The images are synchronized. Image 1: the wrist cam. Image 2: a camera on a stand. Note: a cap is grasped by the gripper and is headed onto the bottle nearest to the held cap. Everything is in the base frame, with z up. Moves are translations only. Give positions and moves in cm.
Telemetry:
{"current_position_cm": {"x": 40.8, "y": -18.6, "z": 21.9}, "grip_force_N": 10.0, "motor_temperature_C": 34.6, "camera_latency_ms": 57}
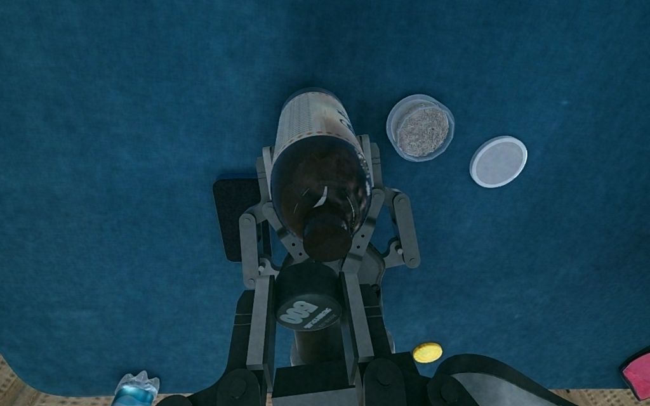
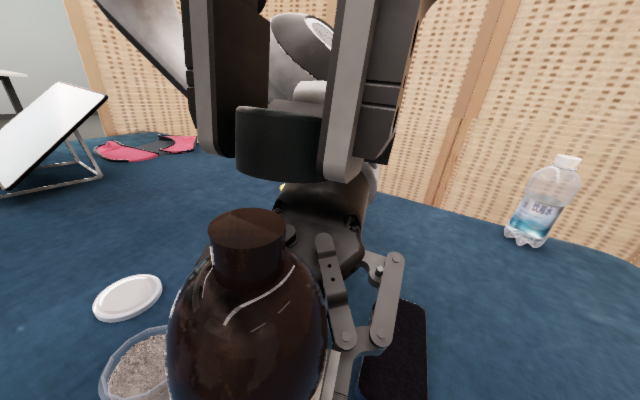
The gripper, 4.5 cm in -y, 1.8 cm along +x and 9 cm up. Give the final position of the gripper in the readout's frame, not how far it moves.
{"x": 42.6, "y": -23.1, "z": 30.9}
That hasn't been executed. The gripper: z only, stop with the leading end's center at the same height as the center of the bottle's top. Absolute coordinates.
{"x": 40.8, "y": -18.6, "z": 19.9}
